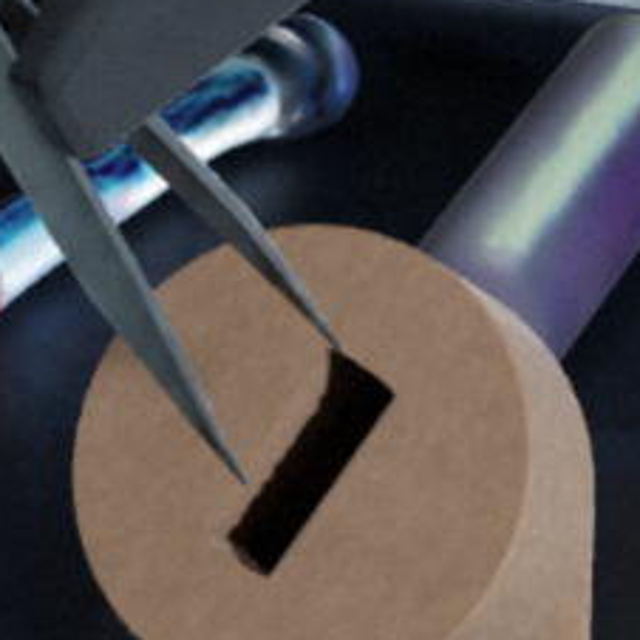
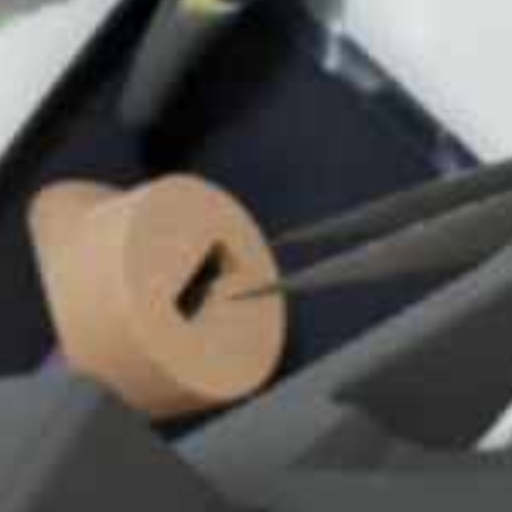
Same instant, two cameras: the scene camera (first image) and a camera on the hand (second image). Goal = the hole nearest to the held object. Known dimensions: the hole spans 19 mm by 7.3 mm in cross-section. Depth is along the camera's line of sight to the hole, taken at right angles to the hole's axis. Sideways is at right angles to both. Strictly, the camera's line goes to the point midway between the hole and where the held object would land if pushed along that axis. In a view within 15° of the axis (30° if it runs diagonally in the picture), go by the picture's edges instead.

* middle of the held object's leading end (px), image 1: [292, 415]
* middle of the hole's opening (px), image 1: [298, 462]
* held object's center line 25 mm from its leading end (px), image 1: [221, 321]
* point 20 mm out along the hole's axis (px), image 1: [220, 422]
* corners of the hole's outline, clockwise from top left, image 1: [330, 343], [398, 391], [265, 581], [198, 532]
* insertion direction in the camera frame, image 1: [0.34, 0.18, 0.92]
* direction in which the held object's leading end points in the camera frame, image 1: [0.25, 0.30, 0.92]
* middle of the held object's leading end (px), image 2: [245, 271]
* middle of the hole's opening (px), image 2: [208, 285]
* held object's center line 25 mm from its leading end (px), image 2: [357, 243]
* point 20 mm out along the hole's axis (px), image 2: [296, 254]
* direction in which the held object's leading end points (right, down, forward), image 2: [-0.80, 0.24, 0.56]
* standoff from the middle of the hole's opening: 1.2 cm
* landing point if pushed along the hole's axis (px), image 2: [194, 290]
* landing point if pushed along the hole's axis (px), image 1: [337, 439]
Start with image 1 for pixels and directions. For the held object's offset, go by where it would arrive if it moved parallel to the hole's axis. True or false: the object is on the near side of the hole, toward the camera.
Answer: True
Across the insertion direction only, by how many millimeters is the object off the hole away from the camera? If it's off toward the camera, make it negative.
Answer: -2 mm
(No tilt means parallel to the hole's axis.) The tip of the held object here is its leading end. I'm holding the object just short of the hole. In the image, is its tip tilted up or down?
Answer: Down
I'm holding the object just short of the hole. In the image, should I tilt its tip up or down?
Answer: Up
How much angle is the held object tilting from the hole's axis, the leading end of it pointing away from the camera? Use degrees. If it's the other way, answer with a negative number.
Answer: 1
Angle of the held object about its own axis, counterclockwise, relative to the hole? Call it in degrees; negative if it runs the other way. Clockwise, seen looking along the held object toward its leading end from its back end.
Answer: 3
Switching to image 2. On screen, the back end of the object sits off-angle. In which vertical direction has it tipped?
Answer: Down
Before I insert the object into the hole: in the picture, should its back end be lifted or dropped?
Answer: Lifted
